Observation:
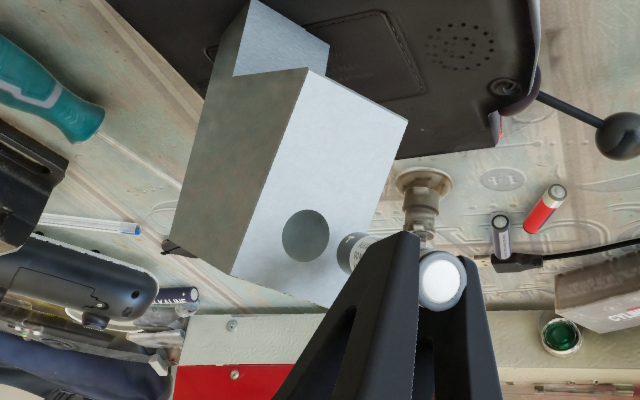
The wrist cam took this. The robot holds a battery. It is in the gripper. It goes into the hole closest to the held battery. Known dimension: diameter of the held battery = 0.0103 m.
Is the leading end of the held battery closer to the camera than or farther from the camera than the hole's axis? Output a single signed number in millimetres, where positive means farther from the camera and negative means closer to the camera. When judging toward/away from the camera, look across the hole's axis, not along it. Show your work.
Leading end at [355, 253], hole at [306, 235]
Gap along the axis ≈ 9.3 mm
Pushed straight in, it lands at [335, 246]
Its miss has a component of 31.3 px farther from the camera
Scale that way ≈ 3.64 px/mm
Offset = 31.3 / 3.64 = 8.6 mm
=> 8.6
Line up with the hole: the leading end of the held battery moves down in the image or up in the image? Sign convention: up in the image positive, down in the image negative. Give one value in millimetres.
0.1
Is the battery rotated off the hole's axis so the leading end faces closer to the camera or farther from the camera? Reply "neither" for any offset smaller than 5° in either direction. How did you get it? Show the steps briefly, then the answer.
Leading end at [355, 253]
30 mm back along its center line: [407, 270]
If it were straight, that would be at [435, 281]
The difference has a component of 27.6 px closer to the camera
At about 4.2 px/mm, that's 27.6 / 4.2 = 6.6 mm
Its back end leans asin(6.6 / 30) = 13° that way, so its leading end points farther from the camera
=> farther
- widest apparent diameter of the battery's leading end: 44 px
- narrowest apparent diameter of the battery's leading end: 41 px
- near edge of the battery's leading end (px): [335, 246]
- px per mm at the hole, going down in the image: 4.2
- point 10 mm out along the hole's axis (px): [326, 243]
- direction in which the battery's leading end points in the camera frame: [-0.28, -0.03, 0.96]
